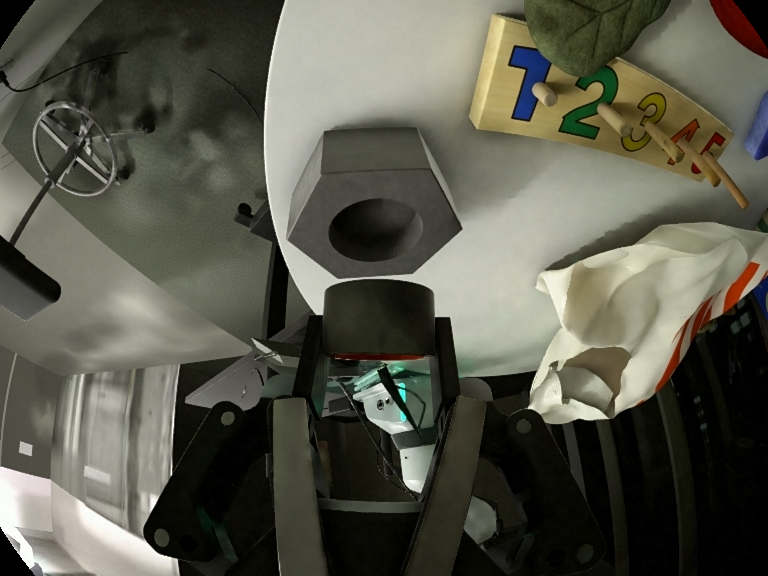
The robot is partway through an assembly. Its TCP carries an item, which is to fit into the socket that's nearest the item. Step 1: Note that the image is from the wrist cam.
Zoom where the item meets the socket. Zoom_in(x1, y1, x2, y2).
zoom_in(220, 130, 520, 430)
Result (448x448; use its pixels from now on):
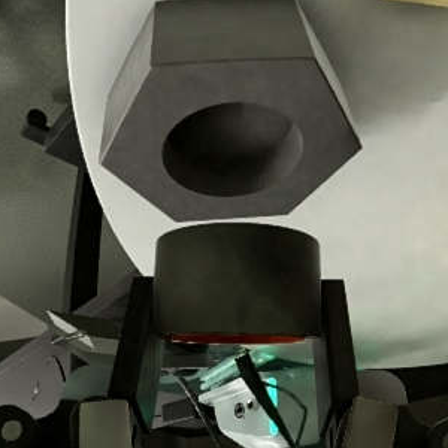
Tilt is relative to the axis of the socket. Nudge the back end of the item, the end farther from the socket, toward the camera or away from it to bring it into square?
Toward the camera
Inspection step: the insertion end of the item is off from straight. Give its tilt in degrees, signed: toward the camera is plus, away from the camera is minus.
14.5°
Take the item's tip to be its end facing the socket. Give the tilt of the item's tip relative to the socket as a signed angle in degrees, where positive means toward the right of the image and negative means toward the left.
+6.7°
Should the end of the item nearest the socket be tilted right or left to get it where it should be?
left
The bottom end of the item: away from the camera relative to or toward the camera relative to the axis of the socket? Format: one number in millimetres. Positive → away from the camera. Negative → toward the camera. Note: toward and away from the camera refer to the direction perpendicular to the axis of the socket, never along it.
-2
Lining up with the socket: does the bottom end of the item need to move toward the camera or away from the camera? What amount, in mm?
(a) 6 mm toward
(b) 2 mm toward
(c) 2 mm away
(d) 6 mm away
c
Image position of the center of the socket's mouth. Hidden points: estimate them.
(232, 154)
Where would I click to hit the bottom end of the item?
(237, 246)
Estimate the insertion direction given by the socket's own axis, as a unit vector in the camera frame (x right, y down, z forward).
[-0.10, -0.85, 0.52]
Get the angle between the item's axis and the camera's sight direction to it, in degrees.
74.6 degrees
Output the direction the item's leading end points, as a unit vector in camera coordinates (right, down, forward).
[0.01, -0.96, 0.29]
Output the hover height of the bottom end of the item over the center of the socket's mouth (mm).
36 mm
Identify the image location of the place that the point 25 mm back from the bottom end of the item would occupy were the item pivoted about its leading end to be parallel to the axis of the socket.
(246, 330)
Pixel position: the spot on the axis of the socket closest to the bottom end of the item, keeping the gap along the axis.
(243, 249)
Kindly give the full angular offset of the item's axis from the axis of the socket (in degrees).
16.0 degrees
